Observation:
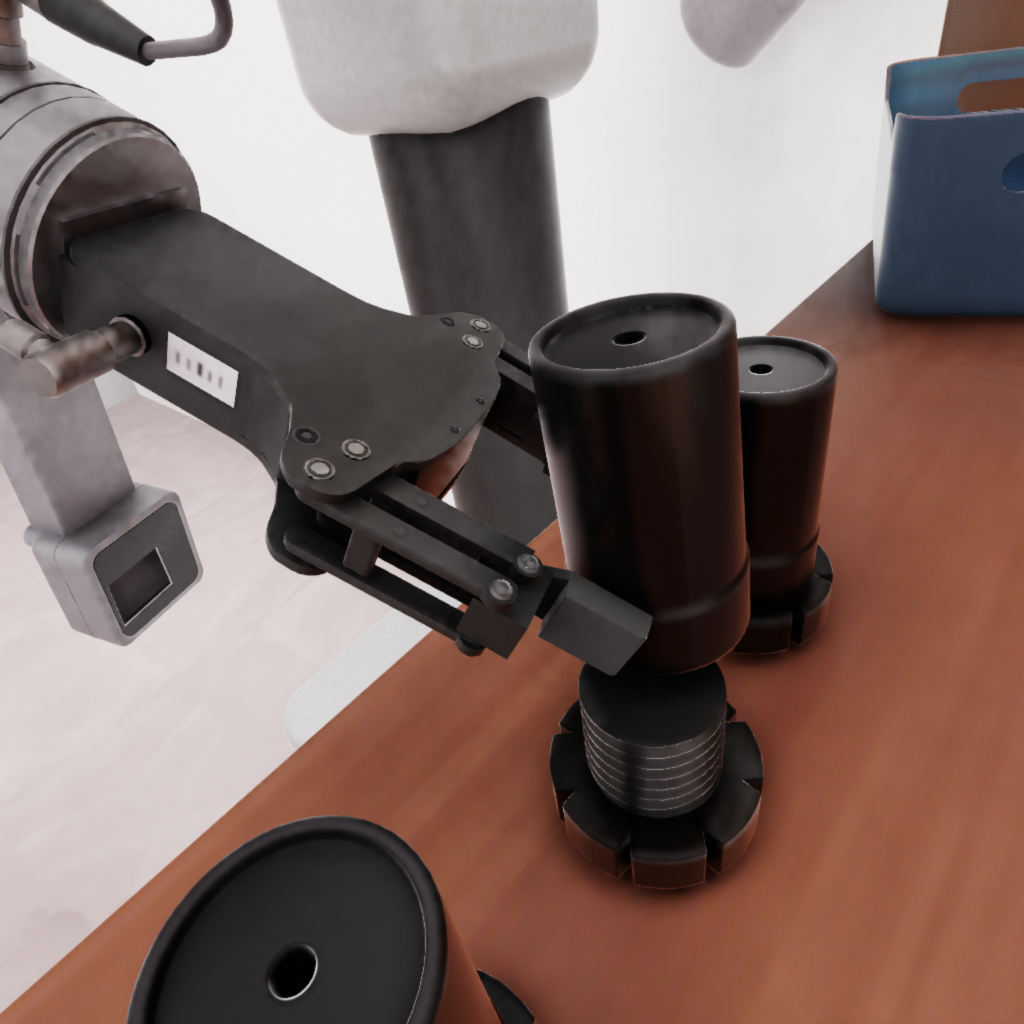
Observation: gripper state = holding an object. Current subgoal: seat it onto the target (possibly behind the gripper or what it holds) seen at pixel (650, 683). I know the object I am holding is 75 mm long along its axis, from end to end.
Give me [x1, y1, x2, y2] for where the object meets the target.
[380, 140, 990, 750]
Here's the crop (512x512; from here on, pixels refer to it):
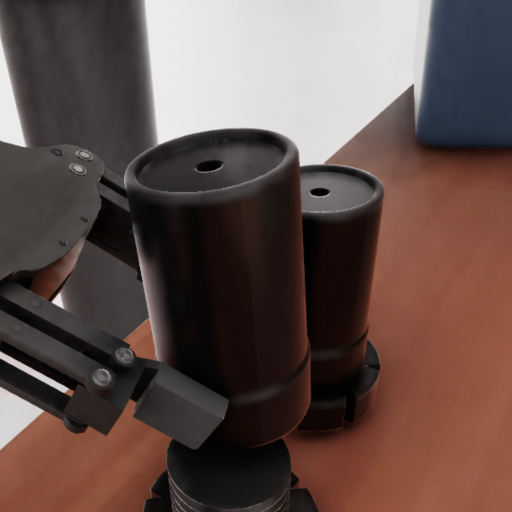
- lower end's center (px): [235, 394]
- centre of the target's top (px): [227, 456]
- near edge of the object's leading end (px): [237, 450]
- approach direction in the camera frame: [0.14, 0.80, 0.59]
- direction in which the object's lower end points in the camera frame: [0.20, 0.80, 0.56]
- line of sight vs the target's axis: 39.1°
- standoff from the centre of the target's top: 8.0 mm
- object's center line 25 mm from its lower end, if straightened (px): [234, 330]
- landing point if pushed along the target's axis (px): [235, 412]

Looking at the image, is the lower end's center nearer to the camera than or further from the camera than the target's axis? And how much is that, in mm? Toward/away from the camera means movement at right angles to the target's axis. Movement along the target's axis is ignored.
further, 16.9 mm

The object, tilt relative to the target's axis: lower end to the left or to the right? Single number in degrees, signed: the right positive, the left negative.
4.0

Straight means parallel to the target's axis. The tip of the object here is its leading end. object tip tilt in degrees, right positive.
4.0

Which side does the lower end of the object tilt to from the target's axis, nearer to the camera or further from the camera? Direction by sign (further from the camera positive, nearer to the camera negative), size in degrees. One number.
-1.0

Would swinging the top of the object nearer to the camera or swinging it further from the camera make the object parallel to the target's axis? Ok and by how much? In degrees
nearer, 1.0°
